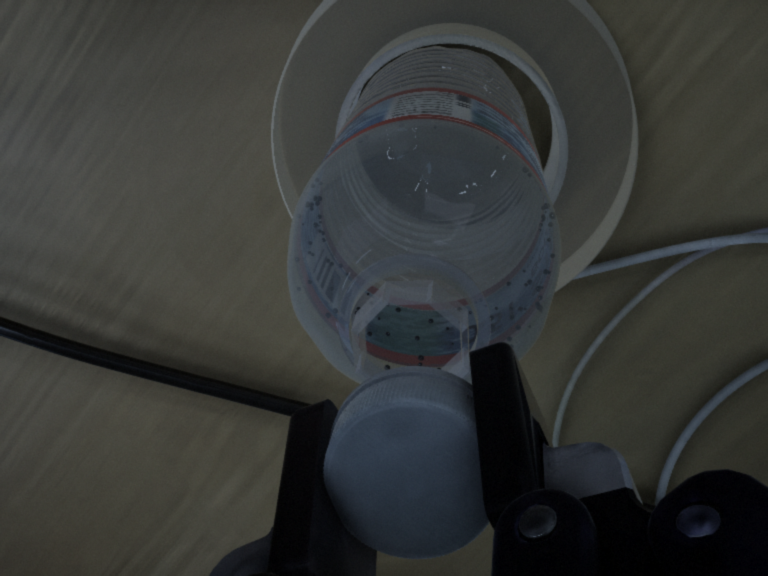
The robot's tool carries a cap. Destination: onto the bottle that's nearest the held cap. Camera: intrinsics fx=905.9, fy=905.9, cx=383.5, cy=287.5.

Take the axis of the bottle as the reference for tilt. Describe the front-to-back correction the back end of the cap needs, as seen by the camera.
Leaning away from the camera

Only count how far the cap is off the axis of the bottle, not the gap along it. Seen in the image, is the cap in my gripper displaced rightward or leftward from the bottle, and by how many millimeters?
Rightward, 3 mm

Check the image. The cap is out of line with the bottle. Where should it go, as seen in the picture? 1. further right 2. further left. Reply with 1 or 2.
2

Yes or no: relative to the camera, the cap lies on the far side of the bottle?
Yes

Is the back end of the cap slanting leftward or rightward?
It slants leftward.
